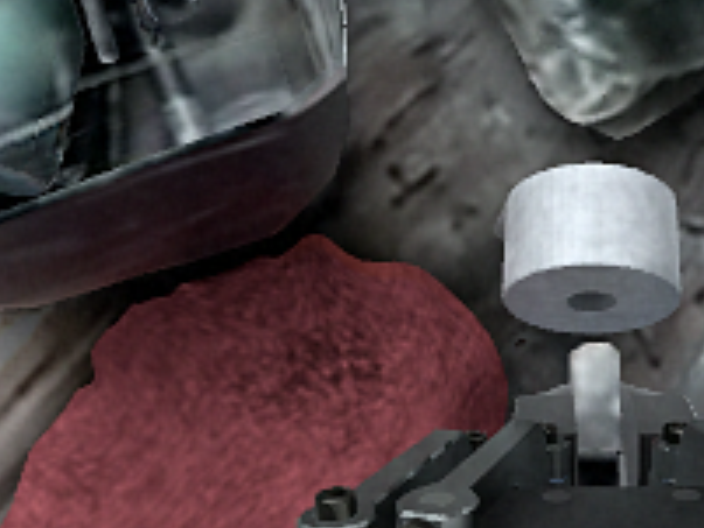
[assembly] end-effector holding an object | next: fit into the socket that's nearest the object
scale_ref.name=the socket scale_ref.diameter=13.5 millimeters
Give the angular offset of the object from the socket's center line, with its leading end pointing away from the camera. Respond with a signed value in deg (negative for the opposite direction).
-2
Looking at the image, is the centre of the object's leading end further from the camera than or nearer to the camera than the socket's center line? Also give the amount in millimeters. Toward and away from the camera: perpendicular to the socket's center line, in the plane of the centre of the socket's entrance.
Unclear from this view: probably between 6.0 mm nearer and 5.0 mm further. A closer look or another angle would help.
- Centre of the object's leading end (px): (594, 348)
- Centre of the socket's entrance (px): (591, 301)
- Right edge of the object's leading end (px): (619, 348)
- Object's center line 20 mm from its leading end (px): (596, 425)
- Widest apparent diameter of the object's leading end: 49 px
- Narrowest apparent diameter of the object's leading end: 15 px
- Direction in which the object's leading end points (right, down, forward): [-0.01, -0.91, 0.42]
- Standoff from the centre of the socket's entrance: 14.5 mm
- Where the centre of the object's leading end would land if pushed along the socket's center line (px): (594, 296)
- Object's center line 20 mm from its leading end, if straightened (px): (595, 424)
